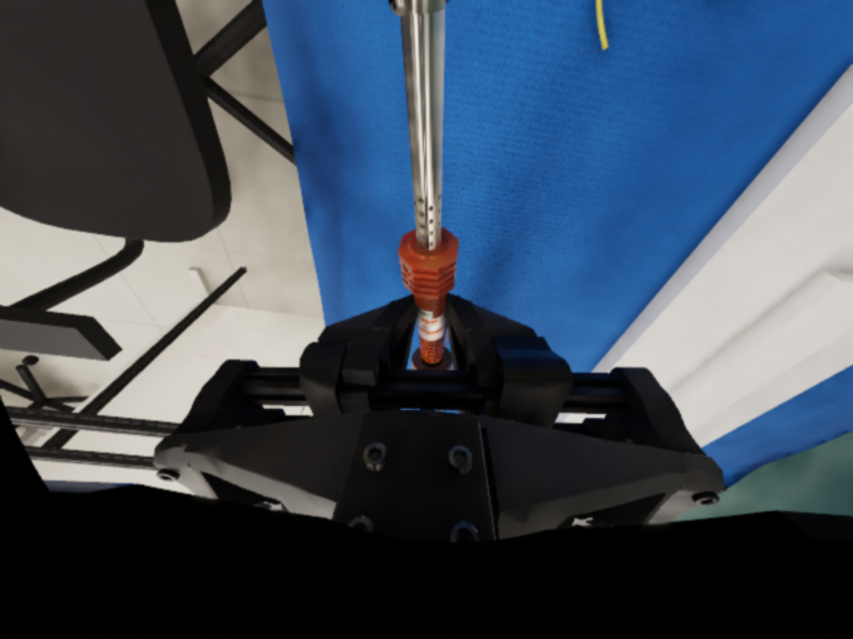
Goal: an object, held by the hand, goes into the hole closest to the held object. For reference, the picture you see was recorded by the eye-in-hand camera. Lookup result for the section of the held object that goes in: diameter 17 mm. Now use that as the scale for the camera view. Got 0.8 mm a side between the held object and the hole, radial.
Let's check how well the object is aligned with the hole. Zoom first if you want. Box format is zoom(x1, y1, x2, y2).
zoom(360, 240, 500, 380)
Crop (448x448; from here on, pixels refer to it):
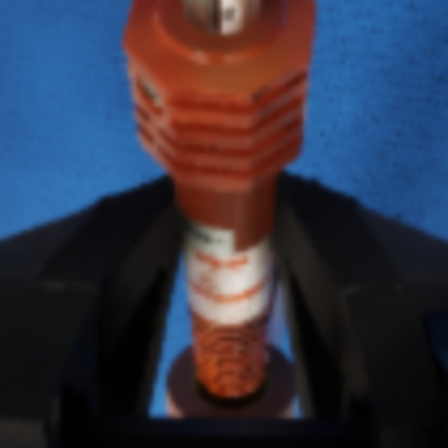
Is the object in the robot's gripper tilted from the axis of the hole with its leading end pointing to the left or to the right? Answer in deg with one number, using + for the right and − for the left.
0.6
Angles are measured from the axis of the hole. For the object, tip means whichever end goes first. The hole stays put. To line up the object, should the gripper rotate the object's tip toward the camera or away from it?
Rotate the tip 17.3° toward the camera.
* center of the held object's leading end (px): (231, 365)
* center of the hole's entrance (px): (231, 379)
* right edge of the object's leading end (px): (266, 365)
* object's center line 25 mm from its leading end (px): (229, 317)
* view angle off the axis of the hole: 40.9 degrees
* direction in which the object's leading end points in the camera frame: [0.03, 0.53, 0.85]
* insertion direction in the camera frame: [0.02, 0.76, 0.65]
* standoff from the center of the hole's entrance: 4.3 mm
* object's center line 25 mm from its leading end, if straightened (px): (230, 290)
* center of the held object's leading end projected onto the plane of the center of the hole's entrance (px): (231, 377)
